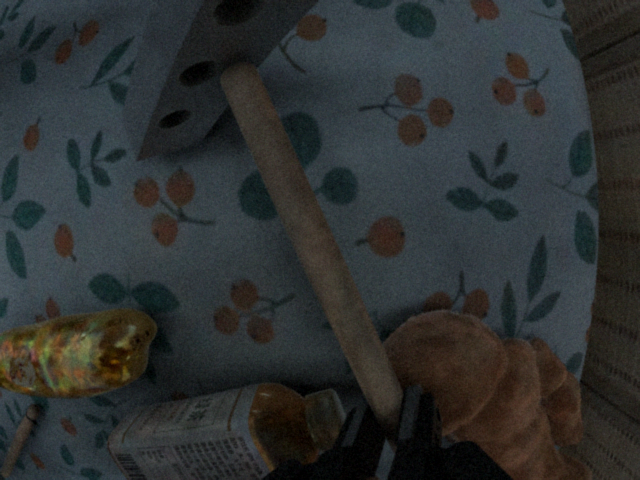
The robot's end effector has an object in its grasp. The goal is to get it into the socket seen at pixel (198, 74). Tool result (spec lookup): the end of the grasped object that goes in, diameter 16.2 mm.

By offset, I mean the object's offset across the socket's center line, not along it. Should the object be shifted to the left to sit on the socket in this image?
Yes

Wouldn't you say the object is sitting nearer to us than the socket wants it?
No

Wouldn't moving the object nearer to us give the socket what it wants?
Yes

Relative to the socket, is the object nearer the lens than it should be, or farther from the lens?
Farther
